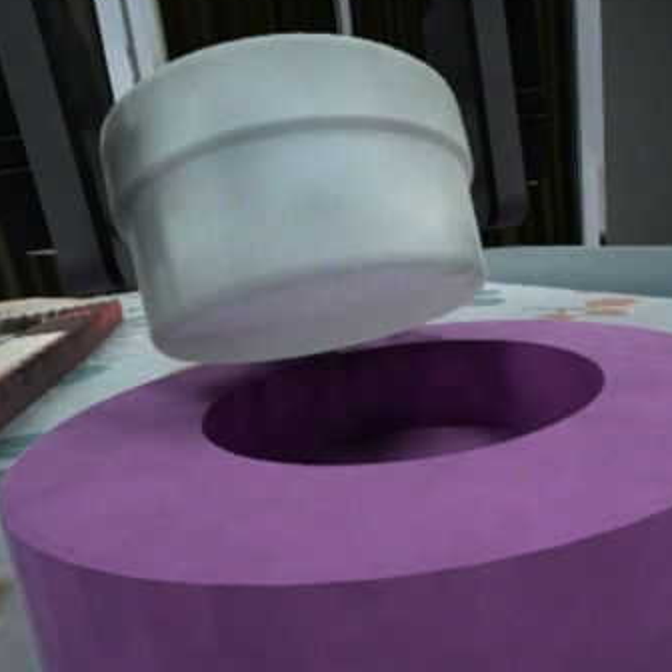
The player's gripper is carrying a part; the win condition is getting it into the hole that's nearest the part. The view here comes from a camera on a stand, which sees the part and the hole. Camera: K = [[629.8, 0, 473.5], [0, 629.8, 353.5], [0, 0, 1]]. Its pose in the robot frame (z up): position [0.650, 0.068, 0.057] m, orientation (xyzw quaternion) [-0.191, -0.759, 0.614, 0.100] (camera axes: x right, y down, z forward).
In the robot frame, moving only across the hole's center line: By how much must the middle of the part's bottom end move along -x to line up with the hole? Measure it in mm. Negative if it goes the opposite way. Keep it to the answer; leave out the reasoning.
8.1

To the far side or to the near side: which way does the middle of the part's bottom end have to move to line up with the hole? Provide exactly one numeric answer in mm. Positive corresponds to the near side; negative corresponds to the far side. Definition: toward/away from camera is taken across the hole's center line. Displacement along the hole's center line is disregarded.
6.8

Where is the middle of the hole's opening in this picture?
(408, 383)

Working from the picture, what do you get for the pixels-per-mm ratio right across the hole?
6.7

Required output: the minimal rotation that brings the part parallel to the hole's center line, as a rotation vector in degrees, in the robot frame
[-21, -1, 0]

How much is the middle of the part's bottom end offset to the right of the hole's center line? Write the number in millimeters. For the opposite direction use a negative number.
-10.0

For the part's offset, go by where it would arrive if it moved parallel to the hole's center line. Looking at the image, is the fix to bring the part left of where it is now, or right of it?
The fix is to bring it right.

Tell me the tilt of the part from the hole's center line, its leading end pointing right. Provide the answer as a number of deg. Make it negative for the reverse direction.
6

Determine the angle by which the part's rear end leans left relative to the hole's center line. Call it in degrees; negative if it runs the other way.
6

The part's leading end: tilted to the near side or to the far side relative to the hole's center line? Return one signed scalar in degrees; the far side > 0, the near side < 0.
-20

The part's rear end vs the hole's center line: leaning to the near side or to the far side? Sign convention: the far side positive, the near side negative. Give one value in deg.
20

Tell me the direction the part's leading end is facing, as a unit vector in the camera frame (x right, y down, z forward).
[0.25, 0.96, -0.10]

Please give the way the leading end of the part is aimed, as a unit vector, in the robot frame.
[-0.03, 0.36, -0.93]

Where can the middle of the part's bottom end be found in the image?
(333, 323)

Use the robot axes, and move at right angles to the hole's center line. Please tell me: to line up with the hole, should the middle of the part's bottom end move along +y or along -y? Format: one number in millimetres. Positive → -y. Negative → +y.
-9.0

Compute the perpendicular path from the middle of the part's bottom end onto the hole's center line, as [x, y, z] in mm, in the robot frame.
[-8.1, 9.0, 0.0]

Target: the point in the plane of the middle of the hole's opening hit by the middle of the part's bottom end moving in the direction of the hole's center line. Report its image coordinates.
(341, 380)

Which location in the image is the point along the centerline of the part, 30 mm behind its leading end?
(291, 143)
